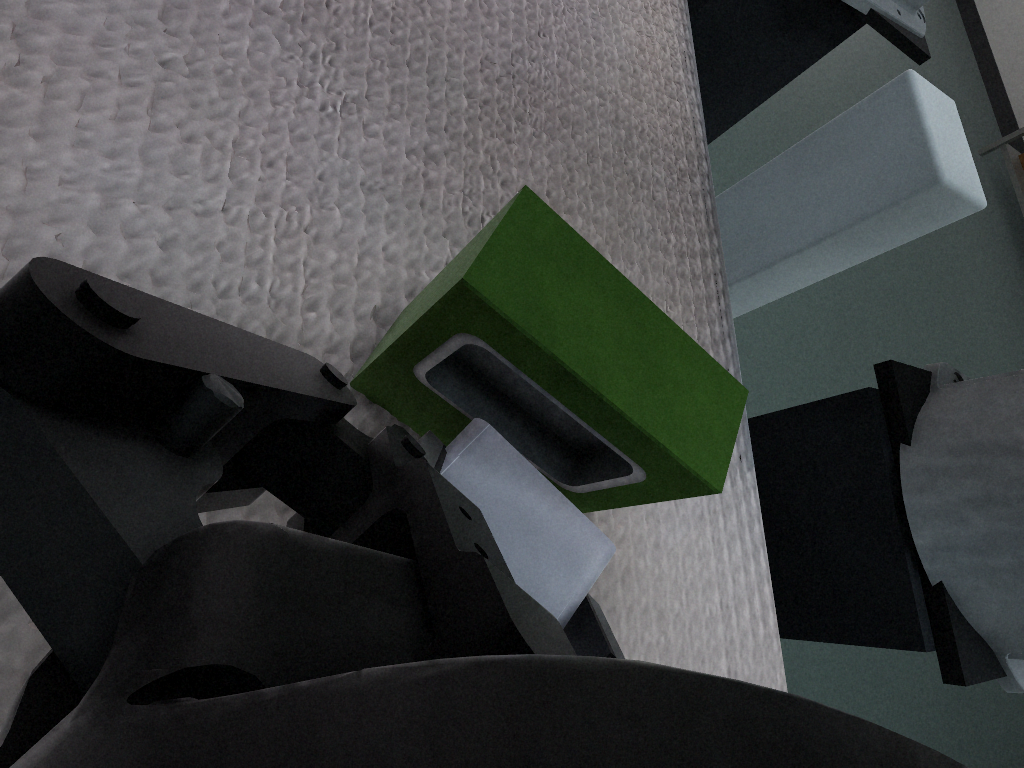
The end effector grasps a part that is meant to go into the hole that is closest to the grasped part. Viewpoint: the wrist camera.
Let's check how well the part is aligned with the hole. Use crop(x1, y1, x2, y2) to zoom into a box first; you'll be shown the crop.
crop(390, 260, 750, 620)
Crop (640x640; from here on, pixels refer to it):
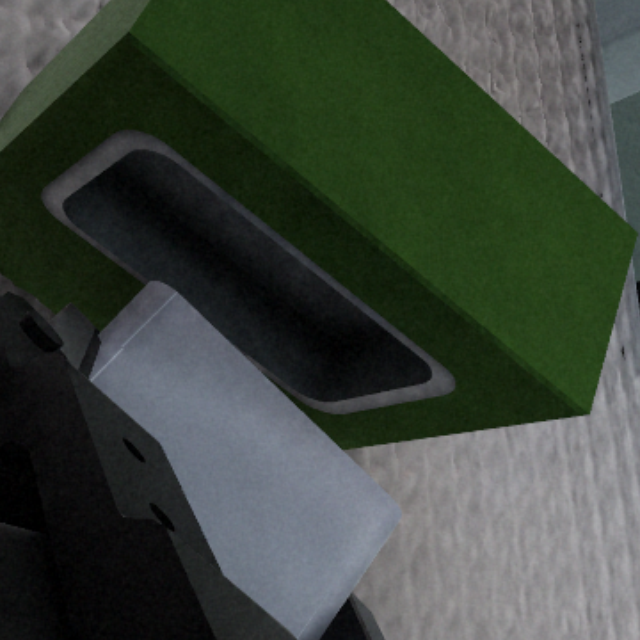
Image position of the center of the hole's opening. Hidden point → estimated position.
x=242, y=290
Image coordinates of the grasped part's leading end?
x=250, y=413
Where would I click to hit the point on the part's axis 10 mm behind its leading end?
x=210, y=463
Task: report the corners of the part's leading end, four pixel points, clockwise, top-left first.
x=157, y=272, x=413, y=517, x=331, y=535, x=111, y=324
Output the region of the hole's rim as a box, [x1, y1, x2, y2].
[52, 139, 447, 405]
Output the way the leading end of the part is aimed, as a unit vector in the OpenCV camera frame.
[0.61, -0.63, 0.49]
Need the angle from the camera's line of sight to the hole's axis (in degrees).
62.2
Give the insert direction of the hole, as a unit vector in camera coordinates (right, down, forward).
[0.41, -0.76, 0.51]
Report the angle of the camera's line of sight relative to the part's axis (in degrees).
67.4
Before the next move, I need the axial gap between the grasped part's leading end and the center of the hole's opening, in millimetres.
9.1
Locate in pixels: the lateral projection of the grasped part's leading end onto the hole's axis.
x=216, y=343
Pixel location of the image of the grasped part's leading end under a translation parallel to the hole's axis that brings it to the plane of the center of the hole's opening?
x=273, y=363
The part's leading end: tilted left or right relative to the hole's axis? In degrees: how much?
13.6° right
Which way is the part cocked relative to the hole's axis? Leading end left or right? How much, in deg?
13.6° right
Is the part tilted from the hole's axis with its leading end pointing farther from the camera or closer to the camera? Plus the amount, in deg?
0.9° farther
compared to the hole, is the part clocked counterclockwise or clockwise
counterclockwise
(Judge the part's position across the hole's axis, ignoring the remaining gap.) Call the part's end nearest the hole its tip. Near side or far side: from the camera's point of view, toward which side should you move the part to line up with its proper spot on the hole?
Near side
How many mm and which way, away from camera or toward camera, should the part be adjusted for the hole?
17.4 mm toward the camera.
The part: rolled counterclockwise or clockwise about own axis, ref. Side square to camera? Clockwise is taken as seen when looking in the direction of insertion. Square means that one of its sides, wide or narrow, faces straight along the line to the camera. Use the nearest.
clockwise
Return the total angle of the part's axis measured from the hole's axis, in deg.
13.7
